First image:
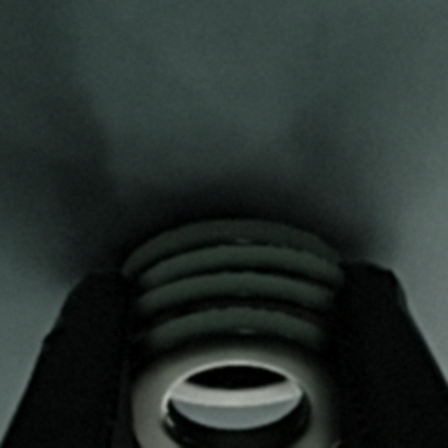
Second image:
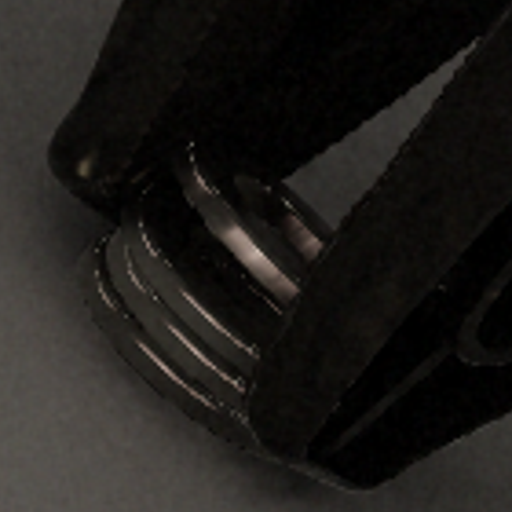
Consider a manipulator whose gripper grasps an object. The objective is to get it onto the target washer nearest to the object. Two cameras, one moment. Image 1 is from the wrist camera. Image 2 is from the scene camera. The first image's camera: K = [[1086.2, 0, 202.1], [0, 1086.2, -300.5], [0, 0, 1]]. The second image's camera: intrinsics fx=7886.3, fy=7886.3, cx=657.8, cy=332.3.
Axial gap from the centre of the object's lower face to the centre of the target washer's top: 2.0 mm
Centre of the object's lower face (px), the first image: (235, 386)
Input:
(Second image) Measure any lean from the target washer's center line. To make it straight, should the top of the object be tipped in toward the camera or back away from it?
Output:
It should be tipped 8 degrees in toward the camera.
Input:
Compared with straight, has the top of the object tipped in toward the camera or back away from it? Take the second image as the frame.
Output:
It has tipped 8 degrees back away from the camera.
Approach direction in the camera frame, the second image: [-0.62, 0.72, 0.31]
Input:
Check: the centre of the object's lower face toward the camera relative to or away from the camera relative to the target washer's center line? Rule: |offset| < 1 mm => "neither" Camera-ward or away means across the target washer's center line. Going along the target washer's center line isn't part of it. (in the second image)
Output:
neither
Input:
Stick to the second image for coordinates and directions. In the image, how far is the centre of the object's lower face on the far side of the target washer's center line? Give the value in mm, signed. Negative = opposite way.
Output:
-0.4
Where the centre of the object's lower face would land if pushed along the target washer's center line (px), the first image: (234, 359)
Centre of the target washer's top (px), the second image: (263, 283)
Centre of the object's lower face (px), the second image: (278, 258)
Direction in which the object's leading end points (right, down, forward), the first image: [0.00, -0.43, 0.90]
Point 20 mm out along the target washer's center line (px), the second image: (460, 49)
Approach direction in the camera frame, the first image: [0.00, -0.57, 0.82]
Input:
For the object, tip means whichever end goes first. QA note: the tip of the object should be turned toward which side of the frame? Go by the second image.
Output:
Right
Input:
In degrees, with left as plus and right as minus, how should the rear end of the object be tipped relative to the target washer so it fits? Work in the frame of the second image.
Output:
+5°
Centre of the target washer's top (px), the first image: (235, 356)
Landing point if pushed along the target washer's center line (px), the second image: (258, 282)
